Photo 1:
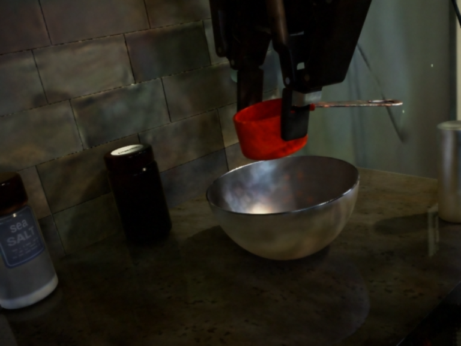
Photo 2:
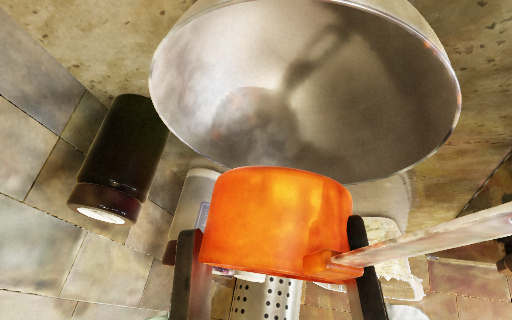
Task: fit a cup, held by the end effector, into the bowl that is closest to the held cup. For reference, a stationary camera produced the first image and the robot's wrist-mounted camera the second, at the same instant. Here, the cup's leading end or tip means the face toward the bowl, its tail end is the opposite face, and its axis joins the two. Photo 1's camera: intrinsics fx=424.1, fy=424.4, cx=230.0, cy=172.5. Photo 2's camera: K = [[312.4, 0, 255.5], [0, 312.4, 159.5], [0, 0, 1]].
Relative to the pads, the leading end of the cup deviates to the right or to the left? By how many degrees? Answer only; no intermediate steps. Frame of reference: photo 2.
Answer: right, 11°
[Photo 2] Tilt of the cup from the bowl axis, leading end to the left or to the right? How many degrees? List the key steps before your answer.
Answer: Leading end at [282, 187]
30 mm back along its center line: [273, 268]
If it were straight, that would be at [270, 266]
The difference has a component of 2.4 px to the right
At about 2.88 px/mm, that's 2.4 / 2.88 = 0.8 mm
Its tail end leans asin(0.8 / 30) = 2° that way, so its leading end points to the left
Answer: left, 2°
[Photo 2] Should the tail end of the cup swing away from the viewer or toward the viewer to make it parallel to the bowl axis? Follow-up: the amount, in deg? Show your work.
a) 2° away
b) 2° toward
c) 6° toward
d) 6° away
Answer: If it were straight, the cup would be seen about 67° from end-on
It's seen about 73° from end-on
Its tail end leans 73 - 67 = 6° away from the viewer, so its leading end points toward the viewer
Answer: c
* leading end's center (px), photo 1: [275, 148]
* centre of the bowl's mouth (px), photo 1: [280, 180]
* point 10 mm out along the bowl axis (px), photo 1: [278, 168]
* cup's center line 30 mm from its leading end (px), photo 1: [266, 111]
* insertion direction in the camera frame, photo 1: [0.17, 0.93, 0.32]
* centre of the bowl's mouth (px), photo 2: [291, 128]
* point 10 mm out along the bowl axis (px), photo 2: [288, 148]
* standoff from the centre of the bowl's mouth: 27.4 mm
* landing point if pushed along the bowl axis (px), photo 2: [291, 128]
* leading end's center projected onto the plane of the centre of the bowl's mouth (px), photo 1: [280, 180]
